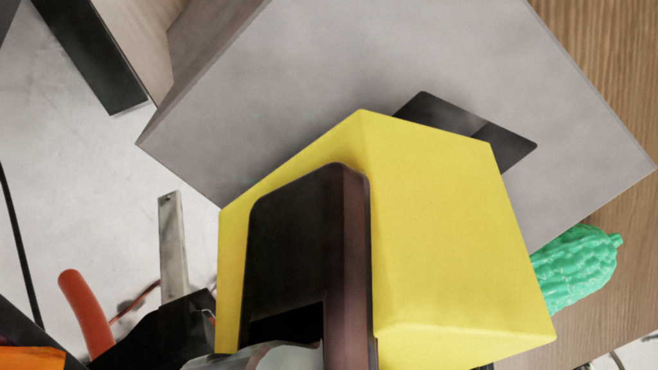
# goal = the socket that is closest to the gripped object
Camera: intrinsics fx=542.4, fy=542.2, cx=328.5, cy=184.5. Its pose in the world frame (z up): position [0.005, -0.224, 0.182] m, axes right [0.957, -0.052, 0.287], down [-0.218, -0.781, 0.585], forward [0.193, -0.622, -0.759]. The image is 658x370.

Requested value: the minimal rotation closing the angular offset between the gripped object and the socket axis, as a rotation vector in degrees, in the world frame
[-23, -4, -6]
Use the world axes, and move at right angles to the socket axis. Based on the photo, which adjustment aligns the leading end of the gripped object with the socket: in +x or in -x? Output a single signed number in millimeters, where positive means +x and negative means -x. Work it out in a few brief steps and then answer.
Move right ≈ 12.8 mm, along [0.96, 0.16, 0.24]
Move away from the camera ≈ 11.3 mm, along [0.12, -0.98, 0.17]
x: 12.8 × 0.96 + 11.3 × 0.12 = 13.6 mm
=> +13.6
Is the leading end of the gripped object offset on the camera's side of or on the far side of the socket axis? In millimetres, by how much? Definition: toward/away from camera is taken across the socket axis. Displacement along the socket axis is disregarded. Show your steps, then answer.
Leading end at [348, 178], socket at [410, 176]
Gap along the axis ≈ 14.8 mm
Pushed straight in, it lands at [345, 144]
Its miss has a component of 44.5 px towards the camera
Scale that way ≈ 3.95 px/mm
Offset = 44.5 / 3.95 = 11.3 mm
=> Camera's side, 11.3 mm
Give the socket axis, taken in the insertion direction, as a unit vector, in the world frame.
[0.26, -0.13, -0.96]
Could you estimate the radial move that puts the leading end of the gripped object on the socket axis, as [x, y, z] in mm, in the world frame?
[13.6, -8.9, 5.0]
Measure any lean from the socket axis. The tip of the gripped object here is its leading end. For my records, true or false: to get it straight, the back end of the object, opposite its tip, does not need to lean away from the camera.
True
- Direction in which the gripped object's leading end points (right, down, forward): [-0.11, -0.81, 0.58]
